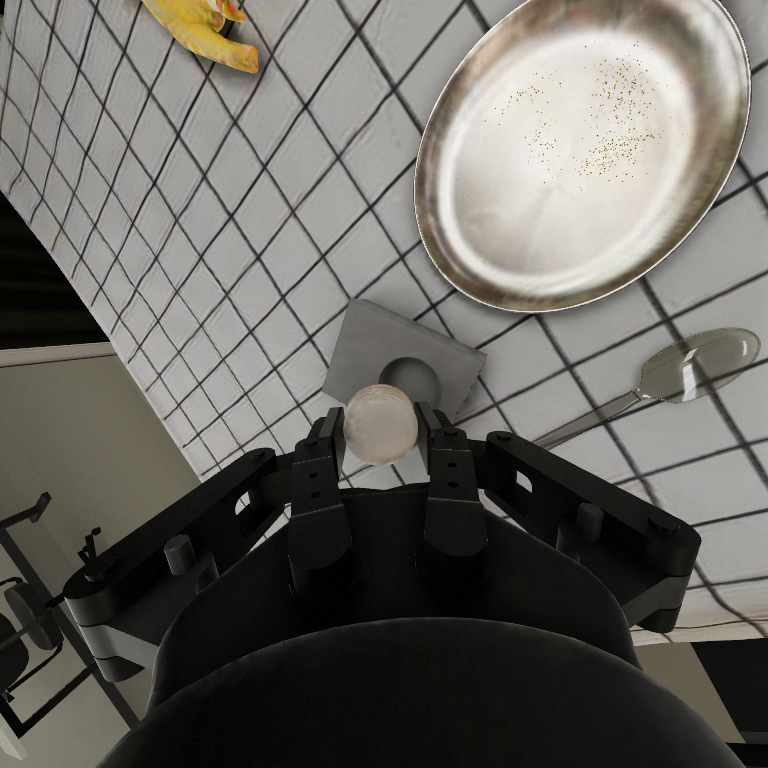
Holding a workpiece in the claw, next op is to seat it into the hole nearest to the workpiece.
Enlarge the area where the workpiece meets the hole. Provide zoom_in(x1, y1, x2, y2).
zoom_in(340, 330, 480, 470)
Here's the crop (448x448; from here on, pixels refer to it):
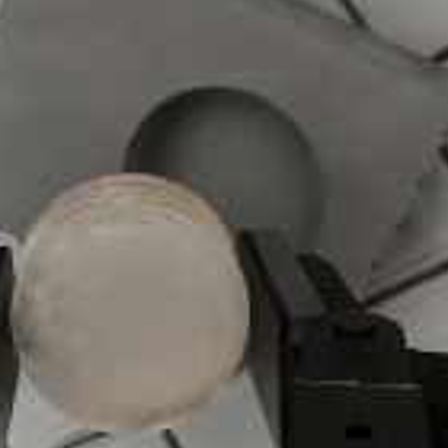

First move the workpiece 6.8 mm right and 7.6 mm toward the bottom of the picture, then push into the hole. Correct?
Not yet. That move goes the wrong way. Tilt the workpiece's rear end 24 degrees left, pivoting on its leading end. Shift the workpiece 6.8 mm right and 7.6 mm toward the top of the picture. Then guide it straight in.

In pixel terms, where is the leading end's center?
(127, 280)

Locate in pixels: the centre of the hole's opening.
(218, 193)

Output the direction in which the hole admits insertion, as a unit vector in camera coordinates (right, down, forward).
[0.37, -0.26, 0.89]

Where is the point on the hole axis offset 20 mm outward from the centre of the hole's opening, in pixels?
(185, 224)

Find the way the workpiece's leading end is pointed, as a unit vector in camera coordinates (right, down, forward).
[-0.04, -0.29, 0.96]

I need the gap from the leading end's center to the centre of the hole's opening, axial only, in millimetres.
31.0

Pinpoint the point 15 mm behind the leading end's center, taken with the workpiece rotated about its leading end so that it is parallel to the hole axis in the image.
(92, 313)

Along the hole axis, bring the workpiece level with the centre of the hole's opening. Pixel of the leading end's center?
(185, 225)
